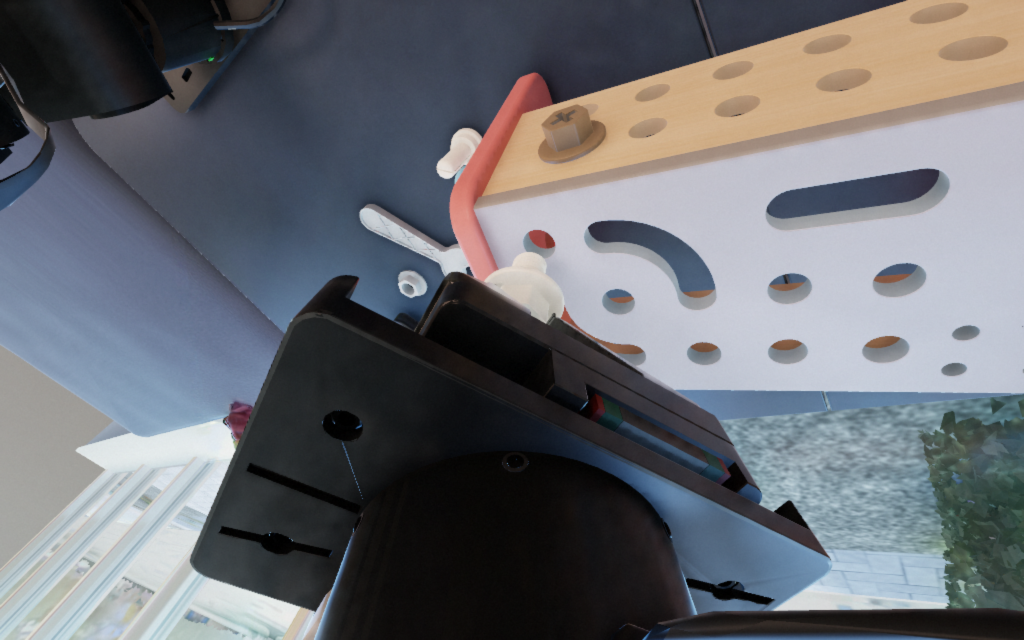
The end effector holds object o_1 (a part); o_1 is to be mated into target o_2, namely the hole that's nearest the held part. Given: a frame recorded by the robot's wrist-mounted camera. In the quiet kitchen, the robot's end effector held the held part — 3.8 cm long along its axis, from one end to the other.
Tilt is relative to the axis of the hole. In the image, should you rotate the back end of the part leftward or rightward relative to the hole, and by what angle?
Leftward, 8°
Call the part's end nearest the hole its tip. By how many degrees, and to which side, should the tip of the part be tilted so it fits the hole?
8° to the right
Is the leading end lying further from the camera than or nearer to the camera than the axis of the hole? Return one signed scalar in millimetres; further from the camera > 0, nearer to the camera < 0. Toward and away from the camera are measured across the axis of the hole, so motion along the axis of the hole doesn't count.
-3.0
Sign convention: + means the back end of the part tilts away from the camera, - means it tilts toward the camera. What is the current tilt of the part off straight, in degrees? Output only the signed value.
-3
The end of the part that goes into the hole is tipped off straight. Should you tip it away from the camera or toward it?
toward
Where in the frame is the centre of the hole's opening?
(539, 244)
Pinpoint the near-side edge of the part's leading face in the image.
(536, 251)
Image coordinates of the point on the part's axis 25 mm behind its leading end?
(522, 300)
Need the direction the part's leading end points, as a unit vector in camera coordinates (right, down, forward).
[0.16, -0.67, 0.72]
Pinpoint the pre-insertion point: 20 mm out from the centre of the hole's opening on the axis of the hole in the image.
(526, 269)
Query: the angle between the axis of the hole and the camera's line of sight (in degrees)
36°
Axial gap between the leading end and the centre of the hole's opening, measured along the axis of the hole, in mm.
18.3 mm
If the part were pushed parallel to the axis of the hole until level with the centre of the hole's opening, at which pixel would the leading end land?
(542, 240)
